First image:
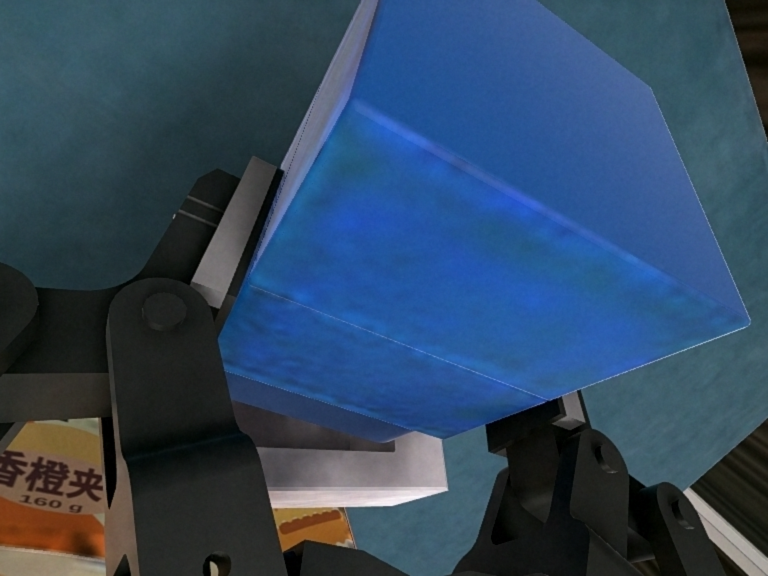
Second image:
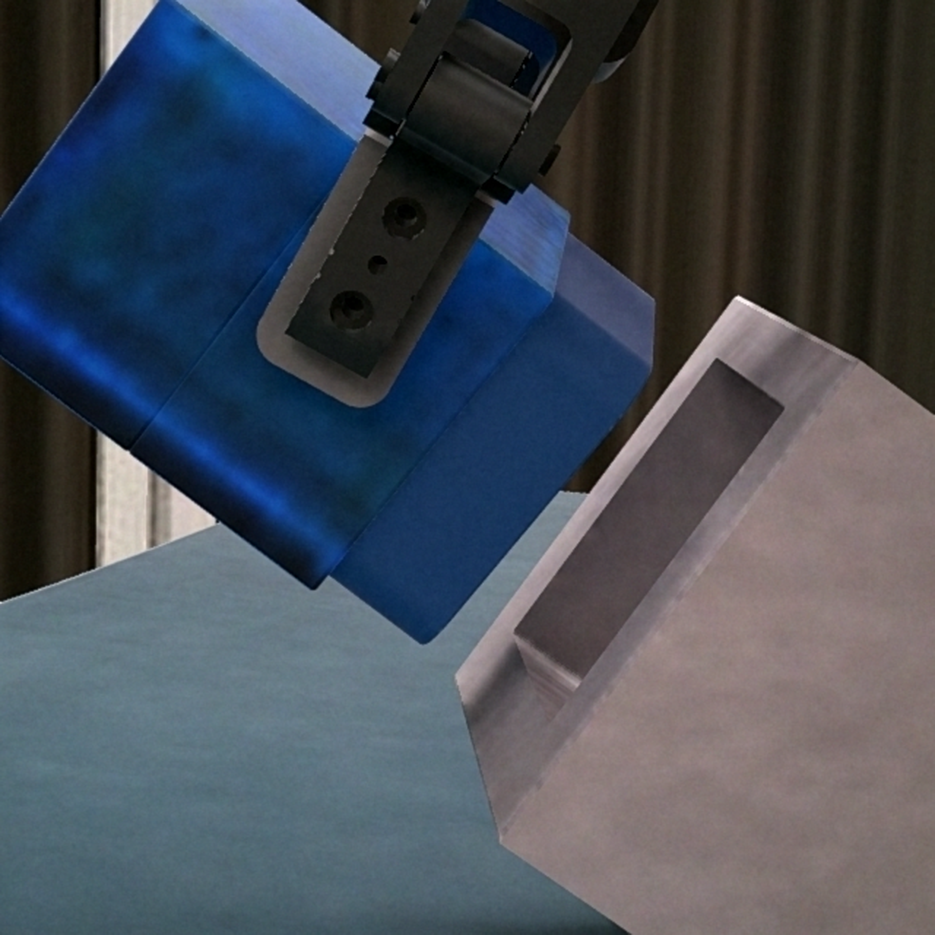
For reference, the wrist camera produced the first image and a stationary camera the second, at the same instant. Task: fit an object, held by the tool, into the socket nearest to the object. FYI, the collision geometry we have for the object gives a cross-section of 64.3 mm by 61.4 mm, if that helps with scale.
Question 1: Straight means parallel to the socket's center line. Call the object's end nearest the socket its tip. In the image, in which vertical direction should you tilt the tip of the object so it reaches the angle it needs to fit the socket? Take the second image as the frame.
Up
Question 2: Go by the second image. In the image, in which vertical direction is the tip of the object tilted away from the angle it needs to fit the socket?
Down
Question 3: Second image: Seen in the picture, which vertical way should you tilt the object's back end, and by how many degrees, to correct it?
Down, 1.7°
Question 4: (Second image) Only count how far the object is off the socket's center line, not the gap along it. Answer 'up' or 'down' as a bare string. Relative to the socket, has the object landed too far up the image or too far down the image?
down
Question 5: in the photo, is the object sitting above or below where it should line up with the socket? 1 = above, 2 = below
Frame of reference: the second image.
2
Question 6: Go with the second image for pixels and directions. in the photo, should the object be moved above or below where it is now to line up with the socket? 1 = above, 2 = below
1
